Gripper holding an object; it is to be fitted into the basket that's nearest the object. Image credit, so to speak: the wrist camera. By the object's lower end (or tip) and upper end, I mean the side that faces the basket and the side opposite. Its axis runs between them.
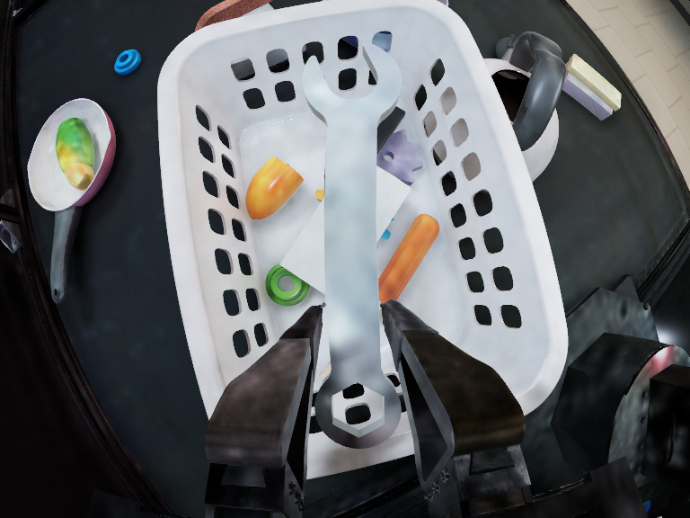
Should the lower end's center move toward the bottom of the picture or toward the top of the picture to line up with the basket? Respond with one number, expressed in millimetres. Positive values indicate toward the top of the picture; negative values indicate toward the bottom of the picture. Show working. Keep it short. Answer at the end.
Lower end at (360, 237), basket at (356, 194)
Gap along the axis ≈ 19.0 mm
Pushed straight in, it lands at (357, 243)
Its miss has a component of 49.3 px toward the bottom of the picture
Scale that way ≈ 2.0 px/mm
Offset = 49.3 / 2.0 = 24.6 mm
=> 24.6

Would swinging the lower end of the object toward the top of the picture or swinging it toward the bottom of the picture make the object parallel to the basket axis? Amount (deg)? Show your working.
Lower end at (360, 237)
10 mm back along its center line: (360, 235)
If it were straight, that would be at (362, 234)
The difference has a component of 1.6 px toward the bottom of the picture
At about 2.47 px/mm, that's 1.6 / 2.47 = 0.6 mm
Its upper end leans asin(0.6 / 10) = 3° that way, so its lower end points toward the top of the picture
=> 3 deg down
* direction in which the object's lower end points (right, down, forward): [0.03, 0.02, 1.00]
